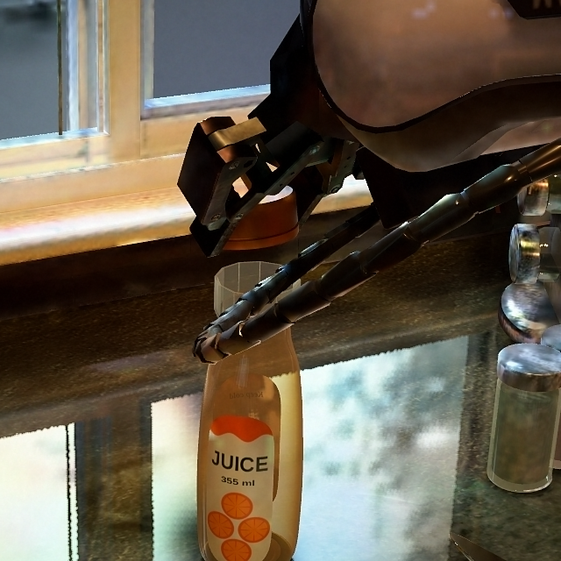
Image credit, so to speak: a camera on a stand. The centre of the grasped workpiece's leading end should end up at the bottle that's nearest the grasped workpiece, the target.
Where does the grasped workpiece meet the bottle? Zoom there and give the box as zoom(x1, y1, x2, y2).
zoom(170, 140, 390, 360)
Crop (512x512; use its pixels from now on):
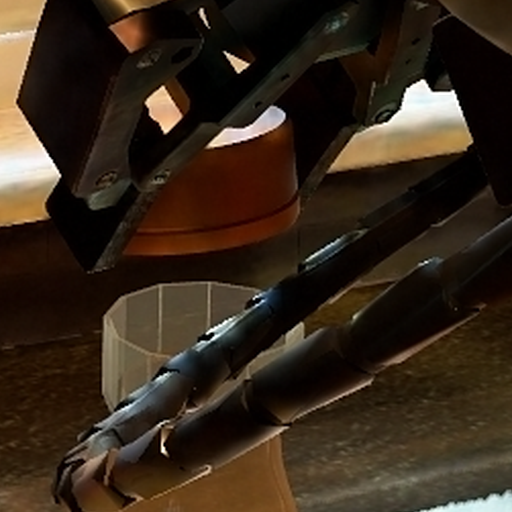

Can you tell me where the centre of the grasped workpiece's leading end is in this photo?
(187, 224)

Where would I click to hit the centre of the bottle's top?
(204, 321)

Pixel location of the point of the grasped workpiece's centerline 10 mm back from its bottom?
(183, 183)

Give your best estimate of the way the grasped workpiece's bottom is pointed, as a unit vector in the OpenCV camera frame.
[0.07, 0.96, 0.29]

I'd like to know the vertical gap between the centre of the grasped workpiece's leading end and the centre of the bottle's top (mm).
28 mm

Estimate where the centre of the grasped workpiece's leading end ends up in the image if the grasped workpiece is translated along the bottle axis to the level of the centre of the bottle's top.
(183, 332)

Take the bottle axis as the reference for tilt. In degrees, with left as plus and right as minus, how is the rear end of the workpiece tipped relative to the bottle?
+6°

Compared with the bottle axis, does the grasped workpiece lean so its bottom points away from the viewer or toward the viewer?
toward

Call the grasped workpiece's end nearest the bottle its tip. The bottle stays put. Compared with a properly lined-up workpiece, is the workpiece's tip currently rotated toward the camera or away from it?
The tip is rotated 8° toward the camera.

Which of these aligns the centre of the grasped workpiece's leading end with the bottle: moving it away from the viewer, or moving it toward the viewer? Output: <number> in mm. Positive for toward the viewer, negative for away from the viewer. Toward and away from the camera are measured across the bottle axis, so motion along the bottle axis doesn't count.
-7
